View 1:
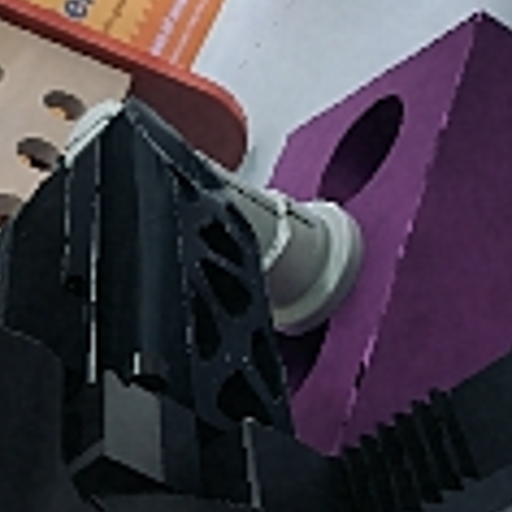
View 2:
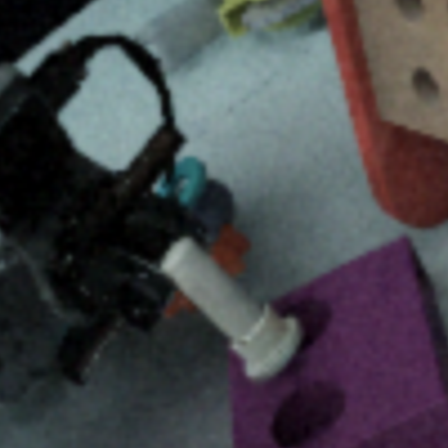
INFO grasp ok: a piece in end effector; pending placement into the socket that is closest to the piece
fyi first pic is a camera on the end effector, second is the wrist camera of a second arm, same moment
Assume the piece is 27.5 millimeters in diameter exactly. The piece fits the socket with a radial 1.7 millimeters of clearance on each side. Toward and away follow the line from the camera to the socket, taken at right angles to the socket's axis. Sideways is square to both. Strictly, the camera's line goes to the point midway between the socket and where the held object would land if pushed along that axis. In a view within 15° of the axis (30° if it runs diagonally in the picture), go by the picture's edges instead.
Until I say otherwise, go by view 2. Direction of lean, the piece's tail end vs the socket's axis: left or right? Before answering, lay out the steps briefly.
Leading end at (279, 355)
50 mm back along its center line: (189, 266)
If it were straight, that would be at (216, 255)
The difference has a component of 30.5 px left
At about 2.85 px/mm, that's 30.5 / 2.85 = 10.7 mm
Its tail end leans asin(10.7 / 50) = 12° that way, so its leading end points right
So: left
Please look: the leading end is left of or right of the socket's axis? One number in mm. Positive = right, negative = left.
-11.4
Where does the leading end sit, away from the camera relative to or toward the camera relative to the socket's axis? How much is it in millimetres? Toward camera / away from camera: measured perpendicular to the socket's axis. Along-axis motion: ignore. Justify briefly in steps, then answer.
View 2: leading end at (279, 355), socket at (297, 327)
View 1: leading end at (314, 272), socket at (283, 352)
Let g be the gap along the axis, d the offset away from view 2's camera, and s the offset to the right in view 2
s ≈ -11.4 mm
In view 2 it looks -4.5 mm out along the axis: 0.84 g + 0.54 d + 0.01 s = -4.5
In view 1 it looks 2.1 mm out along the axis: 0.92 g - 0.22 d + 0.31 s = 2.1
Solving: g = 3.0 mm, d = -12.9 mm
So: toward, 12.9 mm
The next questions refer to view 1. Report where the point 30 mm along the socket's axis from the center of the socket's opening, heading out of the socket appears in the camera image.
(158, 279)
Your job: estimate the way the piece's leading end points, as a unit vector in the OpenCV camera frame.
[0.76, 0.50, 0.41]
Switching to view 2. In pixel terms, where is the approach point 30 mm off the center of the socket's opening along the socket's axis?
(262, 269)
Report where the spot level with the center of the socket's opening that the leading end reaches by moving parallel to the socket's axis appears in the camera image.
(283, 360)
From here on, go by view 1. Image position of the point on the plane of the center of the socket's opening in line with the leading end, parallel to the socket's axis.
(326, 280)
